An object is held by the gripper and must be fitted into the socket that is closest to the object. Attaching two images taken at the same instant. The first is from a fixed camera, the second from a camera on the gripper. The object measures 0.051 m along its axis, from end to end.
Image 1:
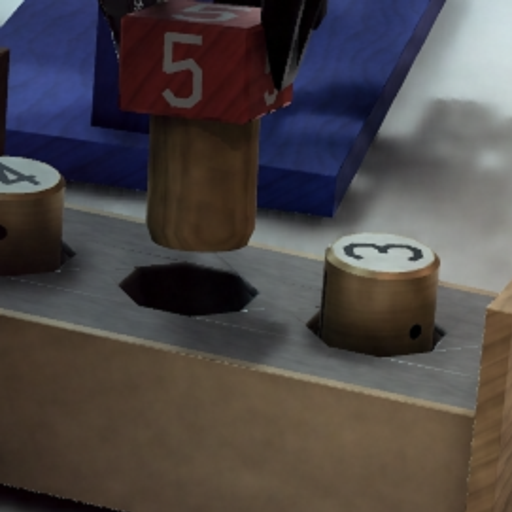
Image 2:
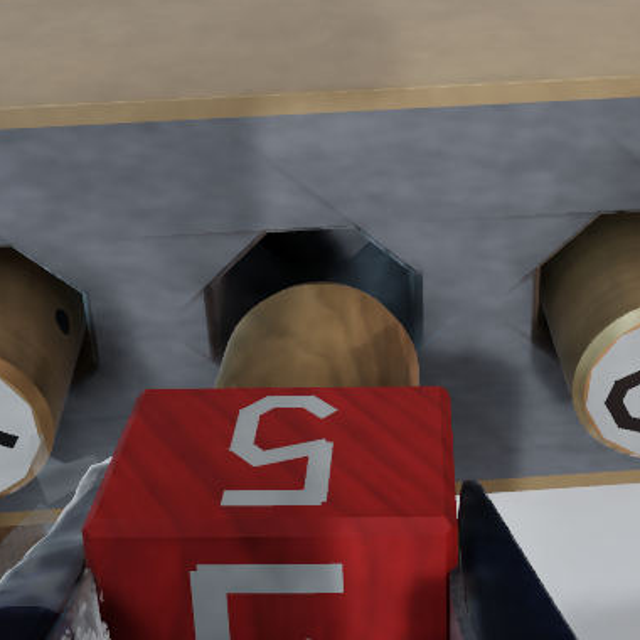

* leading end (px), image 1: (199, 242)
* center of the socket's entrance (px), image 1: (188, 289)
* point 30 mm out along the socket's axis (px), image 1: (198, 162)
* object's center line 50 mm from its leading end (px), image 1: (209, 17)
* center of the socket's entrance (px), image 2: (315, 319)
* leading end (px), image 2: (323, 356)
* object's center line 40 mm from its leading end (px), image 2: (290, 583)
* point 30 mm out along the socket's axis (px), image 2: (318, 484)
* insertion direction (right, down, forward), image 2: [-0.07, -0.44, 0.90]
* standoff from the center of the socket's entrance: 10.6 mm
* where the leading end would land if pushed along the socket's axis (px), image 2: (322, 306)
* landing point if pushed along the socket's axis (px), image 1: (196, 286)

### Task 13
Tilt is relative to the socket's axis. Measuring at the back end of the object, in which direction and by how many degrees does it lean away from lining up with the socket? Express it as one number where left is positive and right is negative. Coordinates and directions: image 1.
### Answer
+2°

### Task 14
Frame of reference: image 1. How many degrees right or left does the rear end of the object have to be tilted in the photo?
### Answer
2° right.

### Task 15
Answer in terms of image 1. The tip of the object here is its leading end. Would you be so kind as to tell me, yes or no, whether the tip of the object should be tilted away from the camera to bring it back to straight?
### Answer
Yes

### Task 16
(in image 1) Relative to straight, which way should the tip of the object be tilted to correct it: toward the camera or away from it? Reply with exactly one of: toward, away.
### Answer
away

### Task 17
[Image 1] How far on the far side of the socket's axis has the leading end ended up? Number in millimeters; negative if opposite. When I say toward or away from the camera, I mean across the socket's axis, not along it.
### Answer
+1.7
